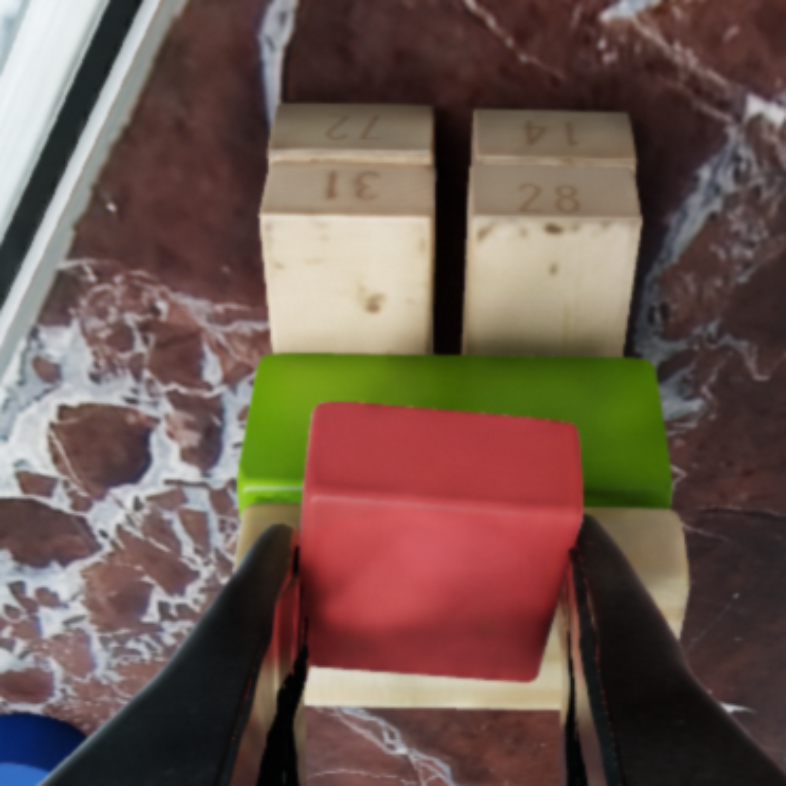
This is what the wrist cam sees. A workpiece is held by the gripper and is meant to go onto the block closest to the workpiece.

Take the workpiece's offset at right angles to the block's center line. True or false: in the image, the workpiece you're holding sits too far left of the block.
True
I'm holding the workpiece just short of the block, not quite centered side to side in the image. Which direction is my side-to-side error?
Leftward.
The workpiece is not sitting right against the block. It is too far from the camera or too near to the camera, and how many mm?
Too near to the camera, by 30.0 mm.
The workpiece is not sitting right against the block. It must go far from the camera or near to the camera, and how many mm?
Far from the camera, by 30.0 mm.
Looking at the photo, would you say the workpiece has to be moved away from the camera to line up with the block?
Yes
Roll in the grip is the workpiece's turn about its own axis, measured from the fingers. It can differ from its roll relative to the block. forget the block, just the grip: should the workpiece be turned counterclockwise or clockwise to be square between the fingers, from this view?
counterclockwise
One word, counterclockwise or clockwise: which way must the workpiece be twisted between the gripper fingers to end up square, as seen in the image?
counterclockwise
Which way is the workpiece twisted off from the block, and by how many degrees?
Clockwise, 6°
